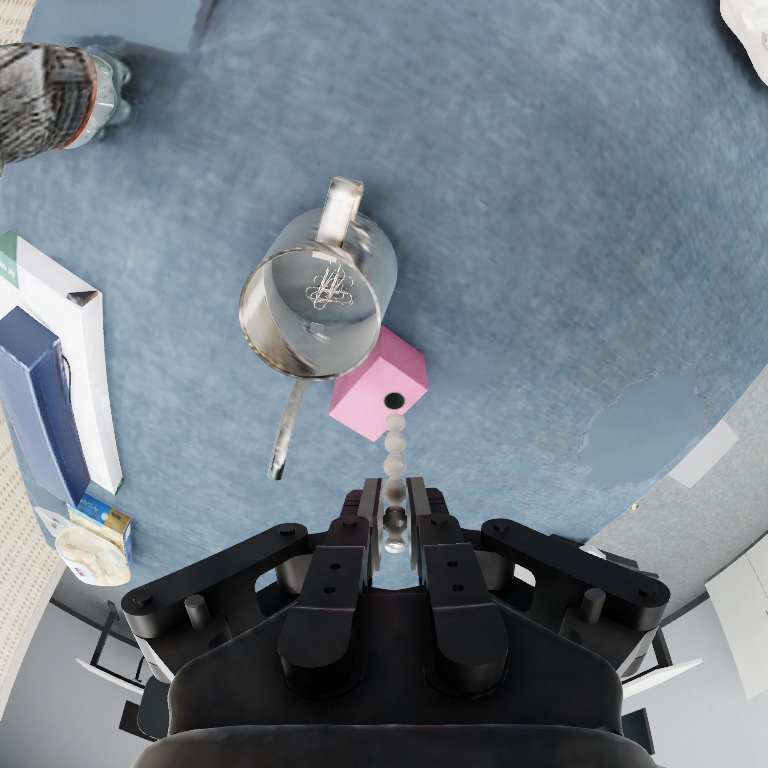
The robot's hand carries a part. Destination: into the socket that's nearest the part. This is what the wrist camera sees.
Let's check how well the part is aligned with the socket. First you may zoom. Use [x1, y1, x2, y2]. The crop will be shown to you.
[340, 370, 470, 500]
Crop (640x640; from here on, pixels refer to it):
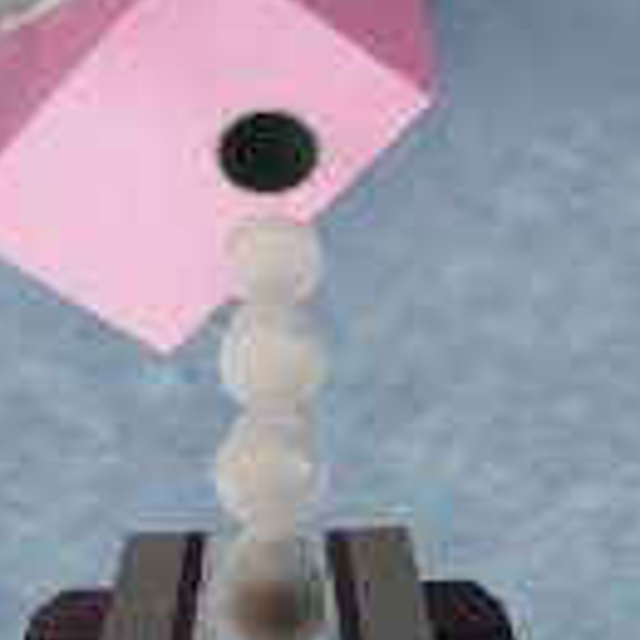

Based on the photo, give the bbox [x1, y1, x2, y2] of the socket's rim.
[218, 112, 317, 193]

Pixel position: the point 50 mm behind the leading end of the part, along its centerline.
[270, 602]

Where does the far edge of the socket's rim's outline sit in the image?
[267, 193]

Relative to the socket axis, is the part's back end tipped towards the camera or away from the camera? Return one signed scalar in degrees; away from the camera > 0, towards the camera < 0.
1

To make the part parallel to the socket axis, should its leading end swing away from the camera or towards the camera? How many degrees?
away, 1 degree

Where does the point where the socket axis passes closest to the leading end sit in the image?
[266, 266]

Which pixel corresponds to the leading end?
[271, 247]

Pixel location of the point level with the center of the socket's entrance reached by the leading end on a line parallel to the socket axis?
[272, 134]

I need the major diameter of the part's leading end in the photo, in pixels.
99 px

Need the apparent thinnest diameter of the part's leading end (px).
76 px

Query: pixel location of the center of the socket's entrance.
[267, 153]

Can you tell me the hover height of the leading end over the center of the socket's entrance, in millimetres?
21.3 mm

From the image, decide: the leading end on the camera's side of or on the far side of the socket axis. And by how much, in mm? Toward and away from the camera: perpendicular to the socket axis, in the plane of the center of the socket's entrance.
camera's side, 2.8 mm

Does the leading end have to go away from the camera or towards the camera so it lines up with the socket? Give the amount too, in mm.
away, 2.8 mm
